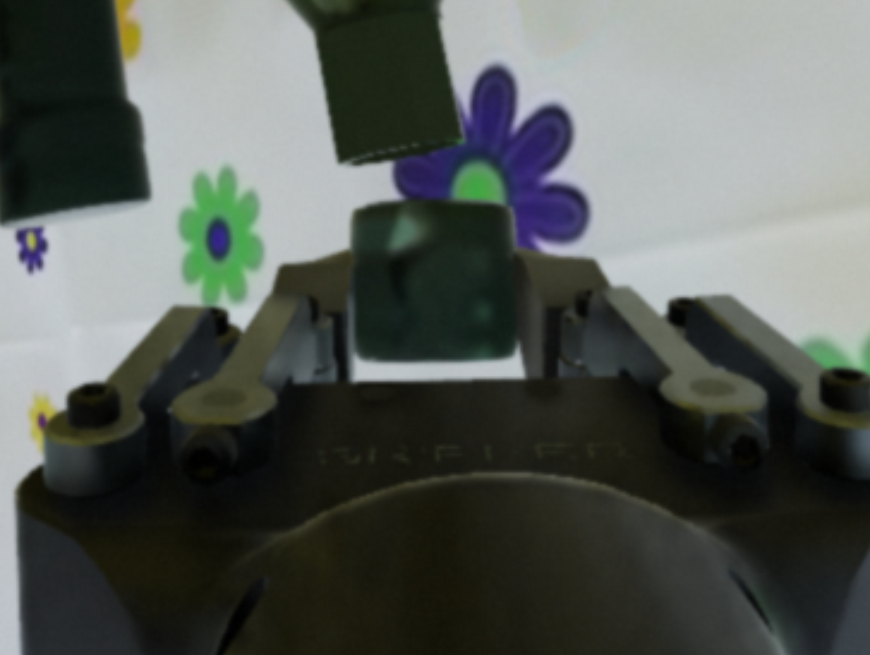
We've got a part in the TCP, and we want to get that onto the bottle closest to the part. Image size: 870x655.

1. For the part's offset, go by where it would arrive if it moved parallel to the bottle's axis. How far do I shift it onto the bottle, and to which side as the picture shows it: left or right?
3.6 mm to the left

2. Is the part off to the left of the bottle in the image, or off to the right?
It's off to the right.

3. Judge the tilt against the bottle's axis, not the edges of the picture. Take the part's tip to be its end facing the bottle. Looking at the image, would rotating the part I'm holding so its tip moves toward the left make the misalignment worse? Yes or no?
No

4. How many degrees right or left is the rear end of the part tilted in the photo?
9.9° left.

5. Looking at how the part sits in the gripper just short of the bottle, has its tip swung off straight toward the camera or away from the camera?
Its tip has swung 2.9° away from the camera.
